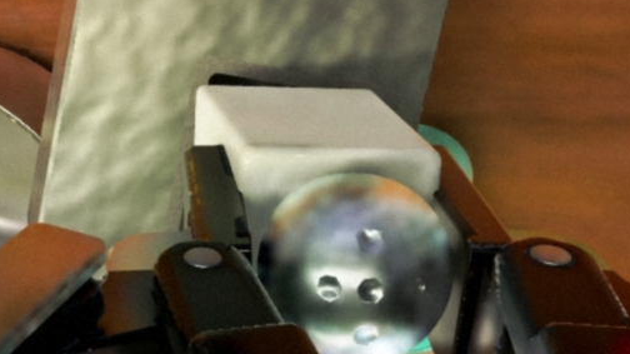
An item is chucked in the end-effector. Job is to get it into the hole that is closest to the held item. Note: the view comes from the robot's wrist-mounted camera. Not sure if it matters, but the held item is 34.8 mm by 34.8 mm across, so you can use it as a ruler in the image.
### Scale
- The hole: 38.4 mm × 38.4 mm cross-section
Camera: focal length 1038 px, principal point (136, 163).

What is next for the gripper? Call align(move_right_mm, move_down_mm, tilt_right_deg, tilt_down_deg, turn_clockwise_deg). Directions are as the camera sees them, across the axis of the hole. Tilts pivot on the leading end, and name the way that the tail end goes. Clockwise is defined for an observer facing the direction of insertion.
align(3.8, 3.9, 6, 3, 9)
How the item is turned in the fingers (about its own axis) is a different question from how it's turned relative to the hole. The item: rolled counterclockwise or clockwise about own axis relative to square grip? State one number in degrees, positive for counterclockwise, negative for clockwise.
-2
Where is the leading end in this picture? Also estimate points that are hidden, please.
(280, 174)
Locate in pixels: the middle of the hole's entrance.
(279, 175)
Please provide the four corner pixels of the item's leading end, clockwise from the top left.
(196, 84), (374, 89), (362, 261), (189, 257)
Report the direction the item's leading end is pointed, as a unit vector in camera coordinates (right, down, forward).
[-0.01, -0.17, 0.98]
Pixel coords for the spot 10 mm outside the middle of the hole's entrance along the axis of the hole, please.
(291, 186)
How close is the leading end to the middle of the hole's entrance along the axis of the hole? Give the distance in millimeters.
15.6 mm
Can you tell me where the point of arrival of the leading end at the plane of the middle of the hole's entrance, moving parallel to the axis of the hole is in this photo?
(262, 157)
